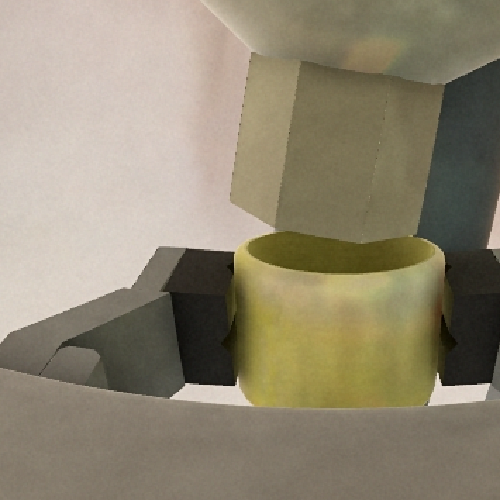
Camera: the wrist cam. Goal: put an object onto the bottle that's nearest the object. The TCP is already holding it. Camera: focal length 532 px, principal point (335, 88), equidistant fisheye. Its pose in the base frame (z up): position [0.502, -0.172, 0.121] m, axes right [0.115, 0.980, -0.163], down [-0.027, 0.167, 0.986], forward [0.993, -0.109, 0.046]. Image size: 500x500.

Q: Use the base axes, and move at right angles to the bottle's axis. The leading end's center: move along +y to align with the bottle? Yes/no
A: No
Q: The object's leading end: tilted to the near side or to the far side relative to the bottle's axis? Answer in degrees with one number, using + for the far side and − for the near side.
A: 5
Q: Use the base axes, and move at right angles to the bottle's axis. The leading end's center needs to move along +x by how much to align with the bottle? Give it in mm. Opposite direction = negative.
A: -5.8
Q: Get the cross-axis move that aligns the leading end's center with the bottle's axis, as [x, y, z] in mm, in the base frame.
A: [-5.8, -2.8, 0.0]
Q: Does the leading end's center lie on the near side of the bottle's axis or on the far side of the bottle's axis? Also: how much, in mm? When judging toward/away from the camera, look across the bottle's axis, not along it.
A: Far side, 5.6 mm
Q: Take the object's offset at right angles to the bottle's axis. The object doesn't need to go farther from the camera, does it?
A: No, it doesn't.
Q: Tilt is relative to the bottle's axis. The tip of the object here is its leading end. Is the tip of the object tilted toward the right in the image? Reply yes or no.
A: no
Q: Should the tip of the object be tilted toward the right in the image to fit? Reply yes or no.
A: yes
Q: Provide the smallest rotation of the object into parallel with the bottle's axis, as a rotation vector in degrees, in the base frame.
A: [9, 5, 0]
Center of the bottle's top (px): (325, 209)
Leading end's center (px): (339, 247)
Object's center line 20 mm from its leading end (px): (337, 358)
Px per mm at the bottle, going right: 6.8
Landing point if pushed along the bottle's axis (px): (347, 203)
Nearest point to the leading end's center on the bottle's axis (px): (317, 255)
